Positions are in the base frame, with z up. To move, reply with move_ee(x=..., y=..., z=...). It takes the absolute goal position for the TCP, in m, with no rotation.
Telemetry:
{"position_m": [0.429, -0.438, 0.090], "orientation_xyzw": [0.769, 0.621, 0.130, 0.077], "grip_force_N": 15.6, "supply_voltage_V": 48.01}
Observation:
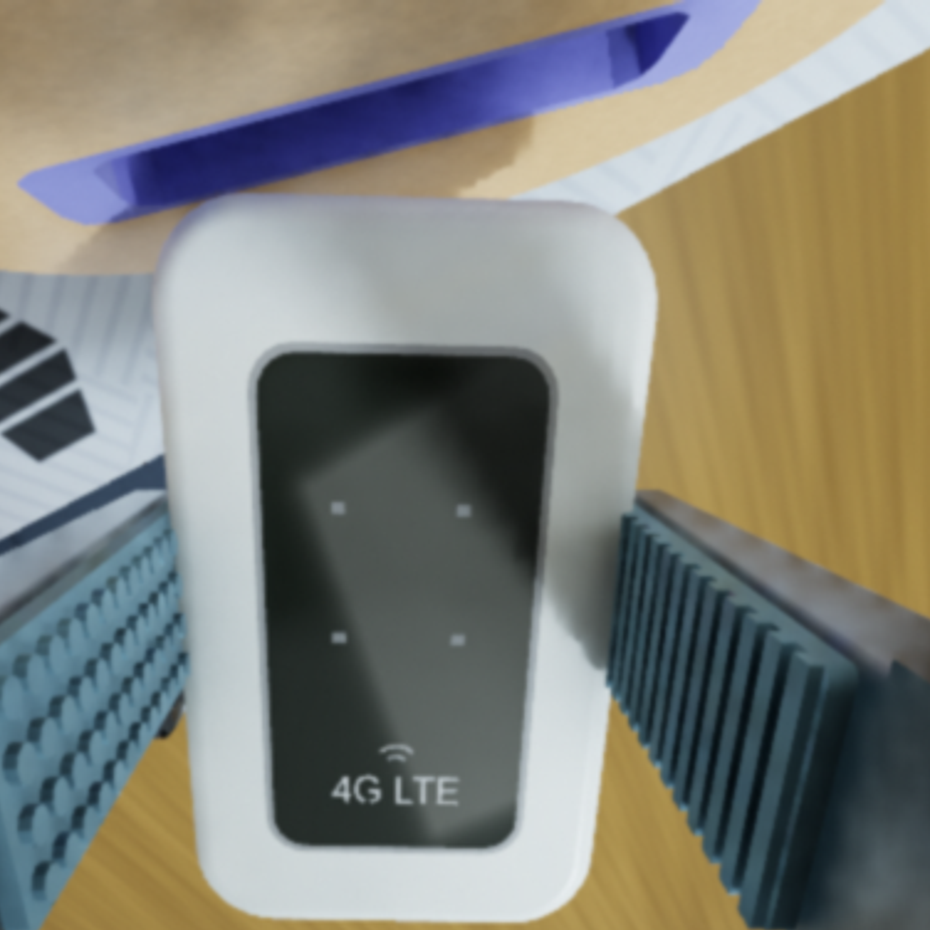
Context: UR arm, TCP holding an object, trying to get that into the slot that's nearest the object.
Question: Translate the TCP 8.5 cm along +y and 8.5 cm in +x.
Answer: move_ee(x=0.514, y=-0.353, z=0.090)
